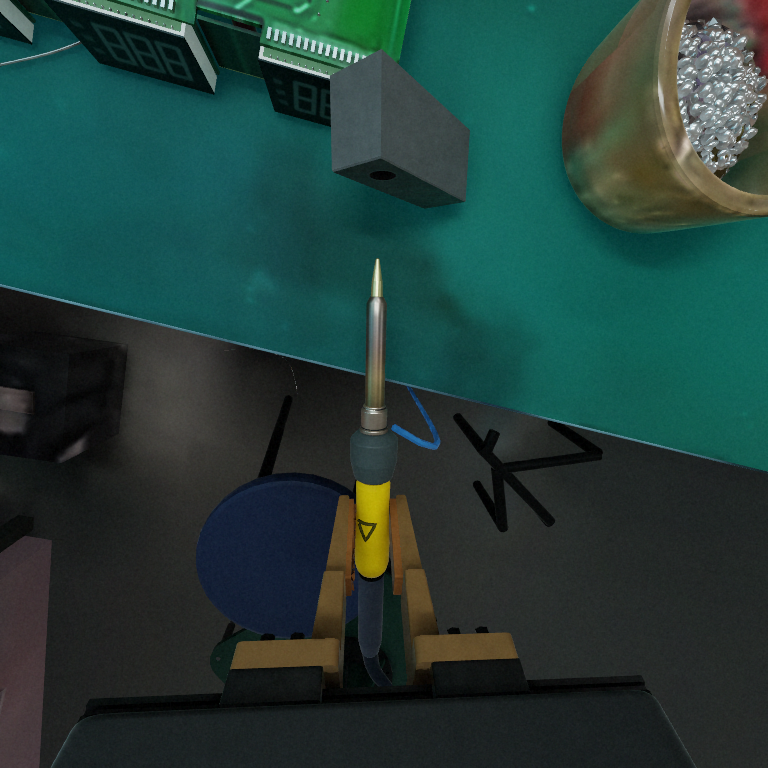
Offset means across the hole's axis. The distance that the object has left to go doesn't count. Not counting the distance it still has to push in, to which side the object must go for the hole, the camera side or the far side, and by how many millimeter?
To the camera side, 2.1 mm.
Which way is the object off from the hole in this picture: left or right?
left
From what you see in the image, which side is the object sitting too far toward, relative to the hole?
The left
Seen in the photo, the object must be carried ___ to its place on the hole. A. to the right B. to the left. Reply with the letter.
A
